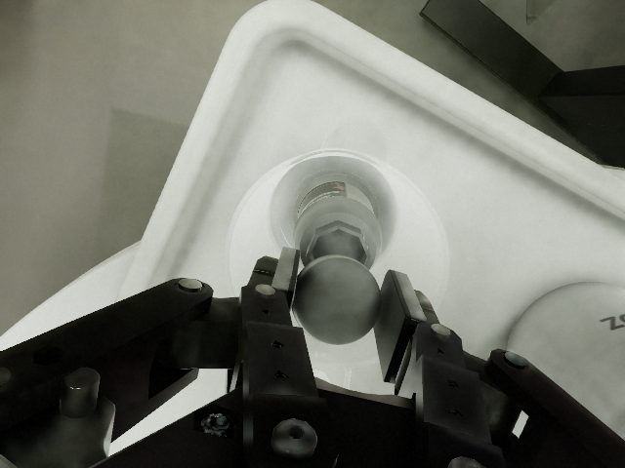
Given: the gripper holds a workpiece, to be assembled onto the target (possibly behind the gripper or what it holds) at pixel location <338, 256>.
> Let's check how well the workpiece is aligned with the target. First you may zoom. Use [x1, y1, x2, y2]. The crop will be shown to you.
[200, 200, 410, 410]
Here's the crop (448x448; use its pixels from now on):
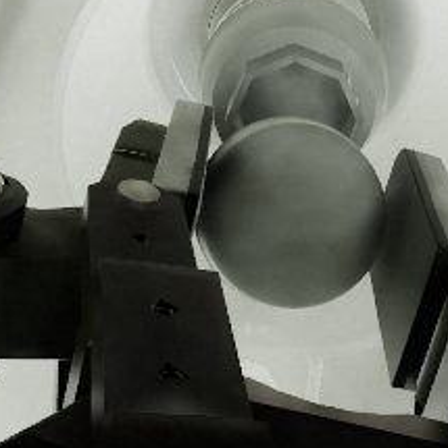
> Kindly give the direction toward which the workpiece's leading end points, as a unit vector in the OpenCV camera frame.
[-0.06, 0.07, 1.00]
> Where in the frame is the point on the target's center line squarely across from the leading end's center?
(297, 164)
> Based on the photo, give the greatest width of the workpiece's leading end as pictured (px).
191 px
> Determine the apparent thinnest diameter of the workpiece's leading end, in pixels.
188 px
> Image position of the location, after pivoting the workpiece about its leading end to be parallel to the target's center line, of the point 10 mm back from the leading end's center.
(289, 237)
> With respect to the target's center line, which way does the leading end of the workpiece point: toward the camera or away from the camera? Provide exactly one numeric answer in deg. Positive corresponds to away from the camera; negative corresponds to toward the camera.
20
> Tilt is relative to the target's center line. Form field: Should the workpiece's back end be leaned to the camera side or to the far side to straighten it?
The back end should be leaned 20° to the far side.
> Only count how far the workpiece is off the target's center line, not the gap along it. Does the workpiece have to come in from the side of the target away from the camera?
Yes
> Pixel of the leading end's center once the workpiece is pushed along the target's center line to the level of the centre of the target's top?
(286, 163)
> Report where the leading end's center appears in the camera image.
(288, 211)
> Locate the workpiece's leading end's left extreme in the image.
(193, 216)
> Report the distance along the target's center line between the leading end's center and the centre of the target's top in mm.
22 mm
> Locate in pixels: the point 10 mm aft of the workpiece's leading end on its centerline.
(295, 215)
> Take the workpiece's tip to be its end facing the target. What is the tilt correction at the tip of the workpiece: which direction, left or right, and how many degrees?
Right, 6°
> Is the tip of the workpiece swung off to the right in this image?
No.
